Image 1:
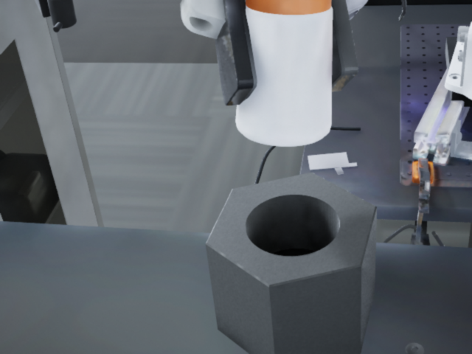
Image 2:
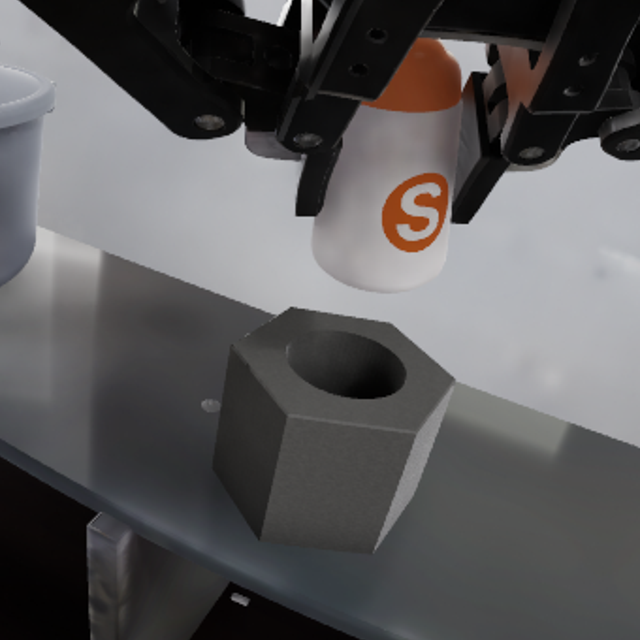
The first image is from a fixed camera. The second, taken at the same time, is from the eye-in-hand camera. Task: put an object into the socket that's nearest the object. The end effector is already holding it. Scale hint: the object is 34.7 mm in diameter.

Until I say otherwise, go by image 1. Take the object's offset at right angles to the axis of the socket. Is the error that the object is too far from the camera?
Yes

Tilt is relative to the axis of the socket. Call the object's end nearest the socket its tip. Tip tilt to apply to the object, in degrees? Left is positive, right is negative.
-5°

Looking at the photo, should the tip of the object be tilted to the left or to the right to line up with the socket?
To the right.

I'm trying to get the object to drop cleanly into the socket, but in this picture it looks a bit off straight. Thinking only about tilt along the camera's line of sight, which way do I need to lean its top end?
Toward the camera

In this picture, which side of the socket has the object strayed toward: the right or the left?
It has strayed toward the left.
